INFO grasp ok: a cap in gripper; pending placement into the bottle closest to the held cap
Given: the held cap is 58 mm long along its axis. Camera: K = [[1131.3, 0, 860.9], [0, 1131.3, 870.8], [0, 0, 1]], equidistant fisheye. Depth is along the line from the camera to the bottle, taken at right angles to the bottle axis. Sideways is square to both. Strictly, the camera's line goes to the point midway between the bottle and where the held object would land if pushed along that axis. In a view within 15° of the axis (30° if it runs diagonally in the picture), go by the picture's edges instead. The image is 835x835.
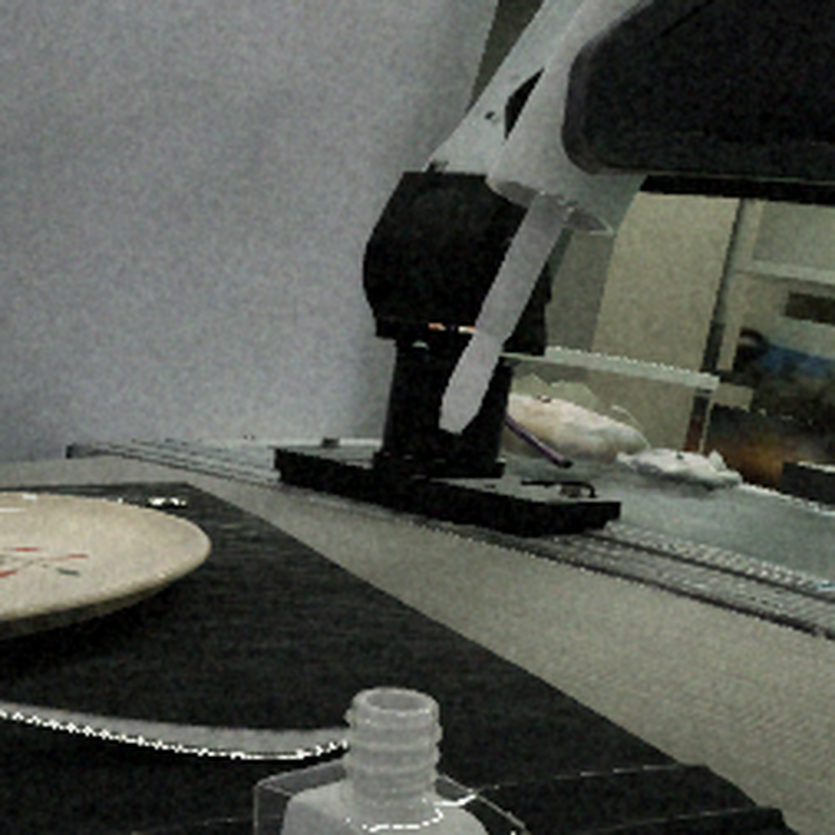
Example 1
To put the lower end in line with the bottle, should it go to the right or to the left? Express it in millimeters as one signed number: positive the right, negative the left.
-2.2

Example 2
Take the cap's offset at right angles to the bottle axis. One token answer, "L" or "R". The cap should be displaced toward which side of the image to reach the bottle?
L
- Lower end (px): (449, 430)
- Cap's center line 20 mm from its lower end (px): (523, 264)
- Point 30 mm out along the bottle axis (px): (427, 445)
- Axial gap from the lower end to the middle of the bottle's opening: 32.1 mm
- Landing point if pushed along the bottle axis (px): (413, 705)
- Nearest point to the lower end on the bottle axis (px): (430, 427)
